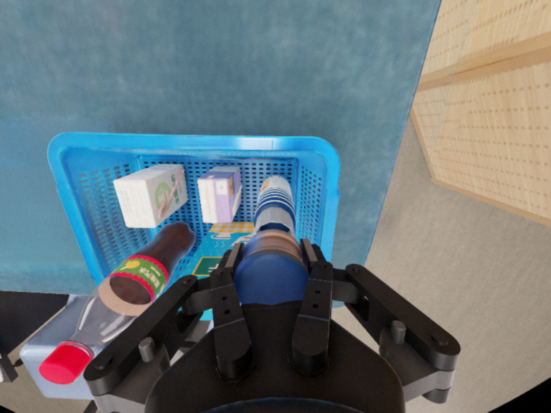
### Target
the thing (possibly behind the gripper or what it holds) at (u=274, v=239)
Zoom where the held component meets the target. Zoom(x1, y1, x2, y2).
zoom(210, 180, 350, 320)
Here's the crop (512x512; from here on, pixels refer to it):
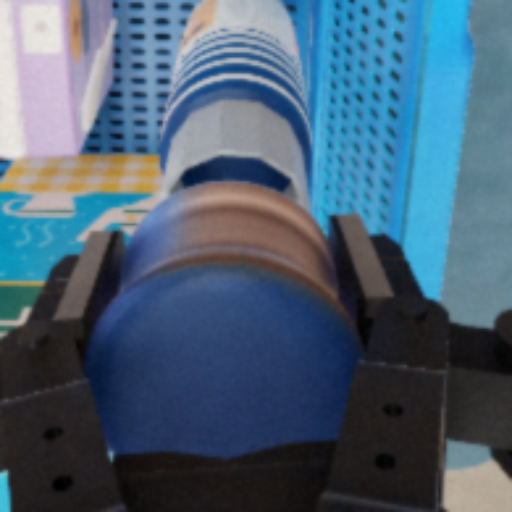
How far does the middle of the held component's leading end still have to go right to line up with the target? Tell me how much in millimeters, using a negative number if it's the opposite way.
+1
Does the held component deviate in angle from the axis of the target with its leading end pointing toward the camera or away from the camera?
away
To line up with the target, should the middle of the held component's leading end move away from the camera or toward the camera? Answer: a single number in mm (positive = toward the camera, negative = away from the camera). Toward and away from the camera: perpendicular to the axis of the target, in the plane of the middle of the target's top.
-5
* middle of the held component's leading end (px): [229, 279]
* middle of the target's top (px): [233, 218]
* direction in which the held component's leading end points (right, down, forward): [0.01, -0.29, 0.96]
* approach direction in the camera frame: [0.01, -0.37, 0.93]
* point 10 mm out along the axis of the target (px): [233, 239]
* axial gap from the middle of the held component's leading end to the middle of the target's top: 34 mm
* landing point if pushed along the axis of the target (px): [232, 202]
